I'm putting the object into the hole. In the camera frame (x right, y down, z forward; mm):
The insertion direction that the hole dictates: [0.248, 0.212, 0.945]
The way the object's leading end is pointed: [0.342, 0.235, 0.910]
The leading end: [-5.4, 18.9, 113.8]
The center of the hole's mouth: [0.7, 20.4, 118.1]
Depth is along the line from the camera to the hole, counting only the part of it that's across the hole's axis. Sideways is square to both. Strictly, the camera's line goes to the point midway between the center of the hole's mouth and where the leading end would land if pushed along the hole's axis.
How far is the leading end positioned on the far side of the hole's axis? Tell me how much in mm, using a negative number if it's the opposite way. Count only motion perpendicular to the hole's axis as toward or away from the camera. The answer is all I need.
5

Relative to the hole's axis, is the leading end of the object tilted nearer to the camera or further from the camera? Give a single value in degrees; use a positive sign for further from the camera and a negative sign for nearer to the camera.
-5.9

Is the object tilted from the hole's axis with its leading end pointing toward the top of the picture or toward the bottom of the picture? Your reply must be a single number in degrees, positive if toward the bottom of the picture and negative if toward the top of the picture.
0.6
